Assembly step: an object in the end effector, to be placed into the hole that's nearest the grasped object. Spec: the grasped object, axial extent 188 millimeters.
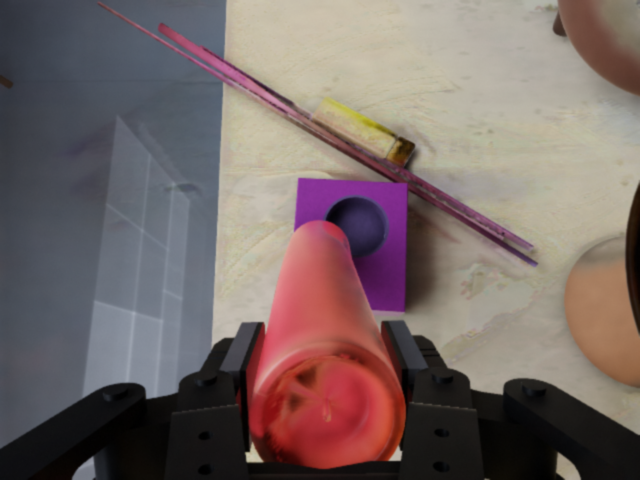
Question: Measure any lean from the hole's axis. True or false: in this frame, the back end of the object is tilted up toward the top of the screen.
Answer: False

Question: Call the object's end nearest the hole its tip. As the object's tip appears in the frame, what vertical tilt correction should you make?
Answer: Tip tilted down

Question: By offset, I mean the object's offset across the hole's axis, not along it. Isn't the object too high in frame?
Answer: No

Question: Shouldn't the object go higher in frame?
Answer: Yes

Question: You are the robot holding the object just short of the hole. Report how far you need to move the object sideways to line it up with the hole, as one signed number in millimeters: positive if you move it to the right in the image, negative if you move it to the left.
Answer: +22.9 mm

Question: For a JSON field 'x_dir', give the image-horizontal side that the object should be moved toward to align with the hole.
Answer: right

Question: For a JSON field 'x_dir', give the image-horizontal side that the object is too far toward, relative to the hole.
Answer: left

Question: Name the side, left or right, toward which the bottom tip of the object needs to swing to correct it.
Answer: right
